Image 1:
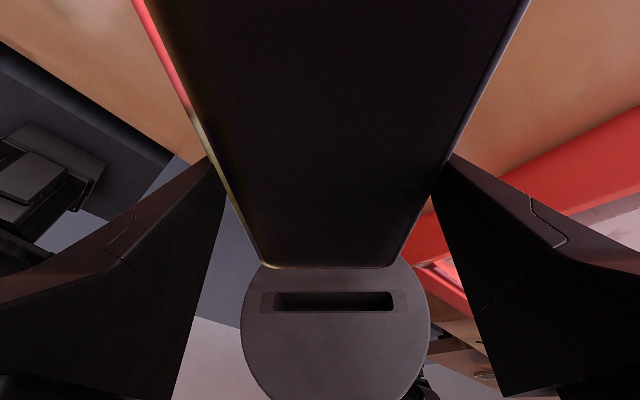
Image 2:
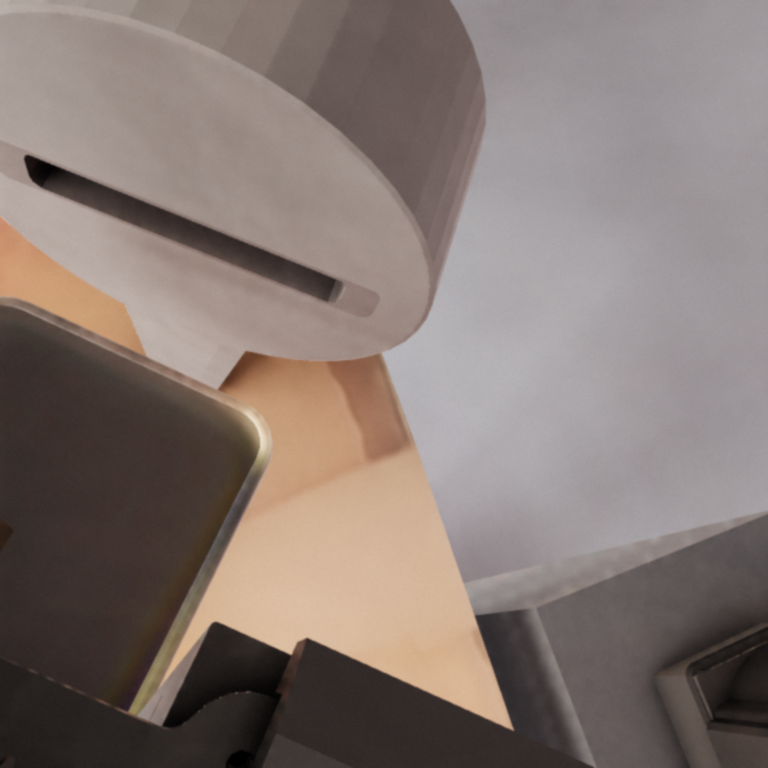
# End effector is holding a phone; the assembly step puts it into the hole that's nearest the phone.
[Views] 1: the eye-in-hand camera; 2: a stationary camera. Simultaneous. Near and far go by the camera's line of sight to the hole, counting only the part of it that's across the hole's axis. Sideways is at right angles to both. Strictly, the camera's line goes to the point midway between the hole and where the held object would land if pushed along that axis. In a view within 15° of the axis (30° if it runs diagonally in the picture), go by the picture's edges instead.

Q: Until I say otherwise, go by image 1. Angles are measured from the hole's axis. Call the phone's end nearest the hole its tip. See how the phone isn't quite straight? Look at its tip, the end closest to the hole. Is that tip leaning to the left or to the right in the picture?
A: Left
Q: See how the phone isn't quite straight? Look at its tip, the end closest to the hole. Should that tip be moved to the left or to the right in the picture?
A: Right
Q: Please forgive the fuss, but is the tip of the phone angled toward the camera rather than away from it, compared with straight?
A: No
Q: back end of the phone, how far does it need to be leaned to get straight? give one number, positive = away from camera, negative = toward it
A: +7°
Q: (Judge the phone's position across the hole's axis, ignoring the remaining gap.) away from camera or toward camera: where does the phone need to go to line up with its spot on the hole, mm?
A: toward camera, 11.4 mm
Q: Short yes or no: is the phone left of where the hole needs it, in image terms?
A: No
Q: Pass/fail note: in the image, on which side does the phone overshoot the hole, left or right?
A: Right
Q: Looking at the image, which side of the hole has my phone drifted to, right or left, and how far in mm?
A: Right, 2.0 mm
